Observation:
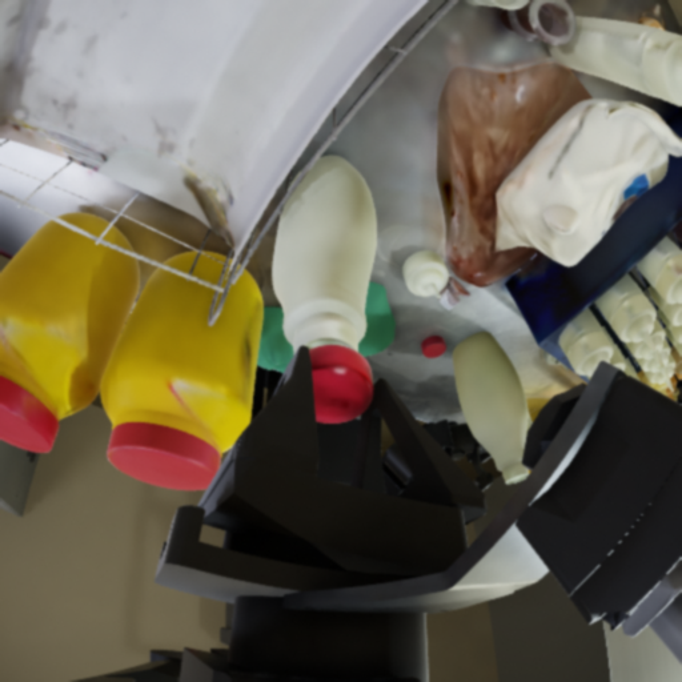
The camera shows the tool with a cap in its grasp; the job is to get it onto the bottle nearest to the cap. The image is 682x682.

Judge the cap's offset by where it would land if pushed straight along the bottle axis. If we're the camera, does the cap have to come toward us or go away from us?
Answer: away from us

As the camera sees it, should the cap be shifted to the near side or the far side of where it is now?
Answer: the far side

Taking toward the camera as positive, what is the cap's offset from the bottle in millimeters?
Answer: 4.2 mm

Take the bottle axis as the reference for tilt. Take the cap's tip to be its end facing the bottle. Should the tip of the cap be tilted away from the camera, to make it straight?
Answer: No

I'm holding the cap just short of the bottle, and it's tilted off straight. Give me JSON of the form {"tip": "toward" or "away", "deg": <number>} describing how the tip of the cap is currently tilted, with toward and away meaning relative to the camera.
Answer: {"tip": "away", "deg": 12}

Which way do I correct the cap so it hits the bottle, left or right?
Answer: left

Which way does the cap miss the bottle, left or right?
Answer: right

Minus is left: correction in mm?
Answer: -2.2 mm
